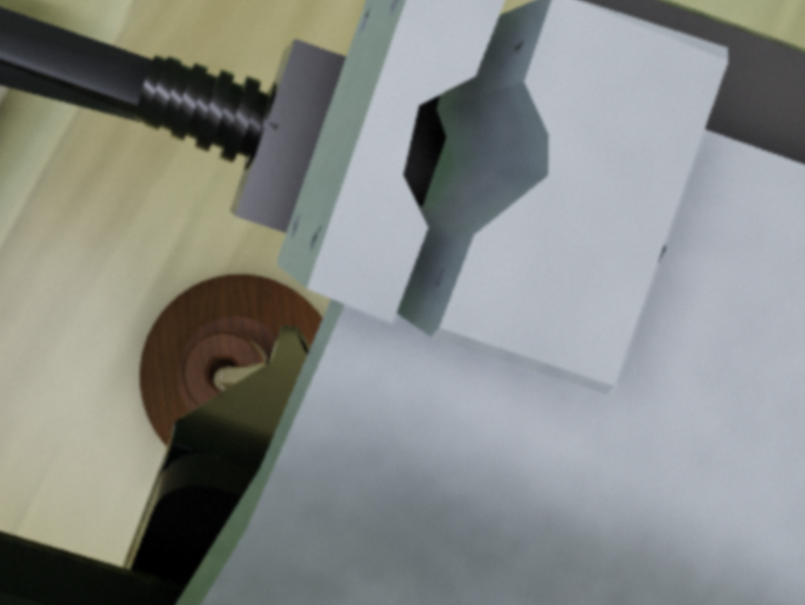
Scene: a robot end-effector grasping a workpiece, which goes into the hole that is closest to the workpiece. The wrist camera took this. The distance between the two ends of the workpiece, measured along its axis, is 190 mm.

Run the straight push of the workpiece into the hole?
No. Swing the workpiece's tail end 13° left, pivoting on its leading end. Shift the workpiece 0.002 m up in the image. Then push it straight in.
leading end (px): (224,379)
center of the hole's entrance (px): (223,372)
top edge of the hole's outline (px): (223,356)
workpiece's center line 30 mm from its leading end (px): (237,379)
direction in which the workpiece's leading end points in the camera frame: [-0.12, 0.18, 0.98]
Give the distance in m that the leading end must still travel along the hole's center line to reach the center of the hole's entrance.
Unclear from nearly end-on: roughly 0.000 to 0.023 m. A side view would settle it.
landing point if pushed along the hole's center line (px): (224,379)
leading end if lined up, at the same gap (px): (222,372)
